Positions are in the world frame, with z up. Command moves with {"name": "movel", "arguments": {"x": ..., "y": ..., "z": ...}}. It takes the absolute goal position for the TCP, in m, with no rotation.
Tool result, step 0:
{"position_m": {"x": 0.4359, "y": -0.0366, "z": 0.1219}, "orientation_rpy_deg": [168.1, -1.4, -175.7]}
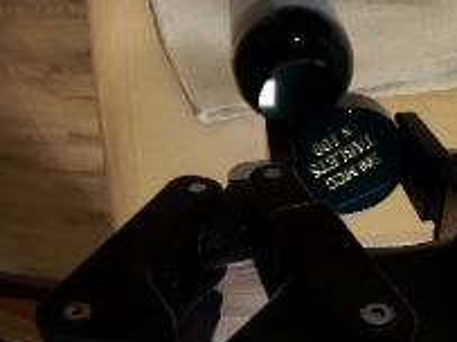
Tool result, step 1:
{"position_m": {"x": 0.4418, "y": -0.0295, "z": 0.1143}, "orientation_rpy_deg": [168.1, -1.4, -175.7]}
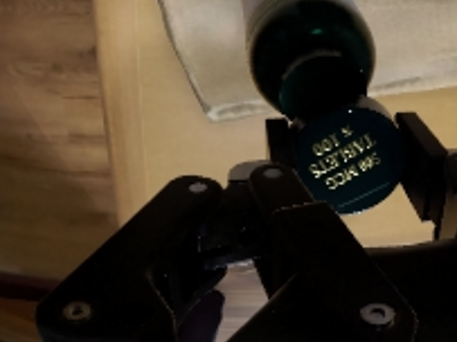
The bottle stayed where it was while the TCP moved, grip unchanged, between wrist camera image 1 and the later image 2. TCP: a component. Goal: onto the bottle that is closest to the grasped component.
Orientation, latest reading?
[168.1, -1.4, -175.7]
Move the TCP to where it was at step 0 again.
{"name": "movel", "arguments": {"x": 0.4359, "y": -0.0366, "z": 0.1219}}
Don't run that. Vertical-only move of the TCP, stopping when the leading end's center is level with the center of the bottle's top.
{"name": "movel", "arguments": {"x": 0.4418, "y": -0.0295, "z": 0.1053}}
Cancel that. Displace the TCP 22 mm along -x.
{"name": "movel", "arguments": {"x": 0.4198, "y": -0.0295, "z": 0.1143}}
